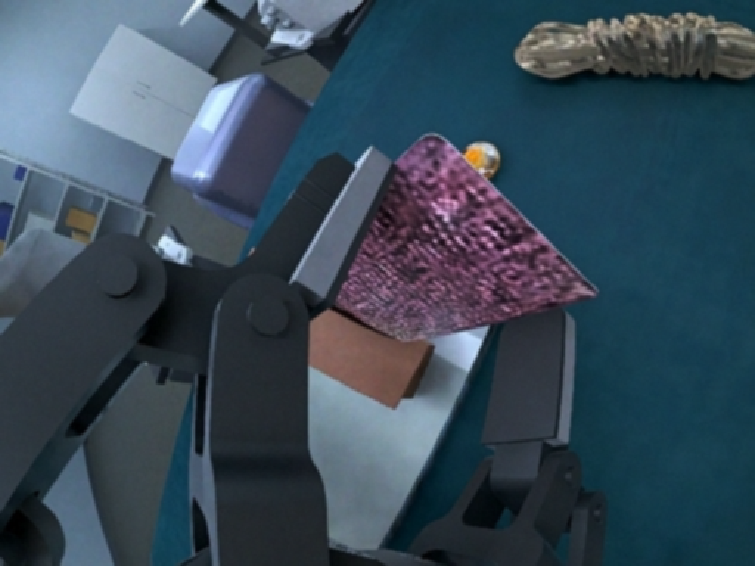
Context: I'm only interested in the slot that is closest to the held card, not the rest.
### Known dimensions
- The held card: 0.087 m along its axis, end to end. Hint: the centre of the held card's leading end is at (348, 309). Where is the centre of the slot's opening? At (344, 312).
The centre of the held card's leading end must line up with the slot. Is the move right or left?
left
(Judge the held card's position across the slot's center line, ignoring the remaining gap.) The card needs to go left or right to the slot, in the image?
Left
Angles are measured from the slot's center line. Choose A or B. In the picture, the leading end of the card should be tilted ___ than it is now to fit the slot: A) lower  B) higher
B
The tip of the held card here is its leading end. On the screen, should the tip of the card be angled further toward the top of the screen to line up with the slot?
Yes
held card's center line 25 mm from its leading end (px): (380, 295)
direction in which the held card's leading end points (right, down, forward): [-0.49, 0.25, 0.83]
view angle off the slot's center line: 2°
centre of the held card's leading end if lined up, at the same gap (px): (344, 311)
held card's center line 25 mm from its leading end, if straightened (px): (350, 307)
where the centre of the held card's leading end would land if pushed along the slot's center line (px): (347, 311)
